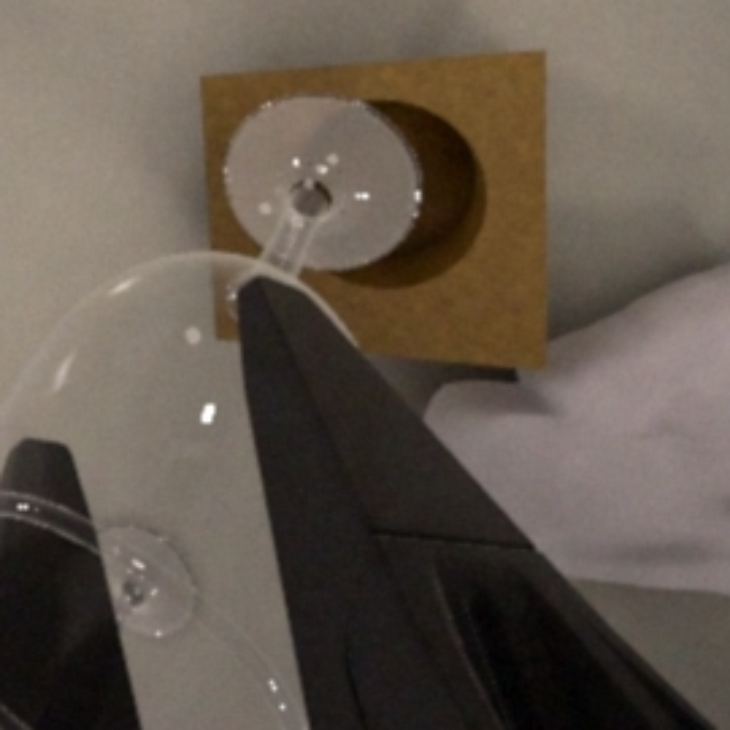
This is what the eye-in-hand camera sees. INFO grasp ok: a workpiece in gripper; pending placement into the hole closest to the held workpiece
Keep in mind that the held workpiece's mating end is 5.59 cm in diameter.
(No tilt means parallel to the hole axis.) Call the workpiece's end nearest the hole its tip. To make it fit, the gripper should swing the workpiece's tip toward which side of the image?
Left
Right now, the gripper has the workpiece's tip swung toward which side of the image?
Right
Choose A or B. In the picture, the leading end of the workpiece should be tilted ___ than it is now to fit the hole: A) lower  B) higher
A
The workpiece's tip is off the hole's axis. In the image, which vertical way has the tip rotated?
Up
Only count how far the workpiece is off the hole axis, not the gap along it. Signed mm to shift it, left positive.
-16.5 mm
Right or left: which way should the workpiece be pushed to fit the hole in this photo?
It should be pushed to the right.
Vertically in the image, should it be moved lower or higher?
Lower
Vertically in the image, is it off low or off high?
High
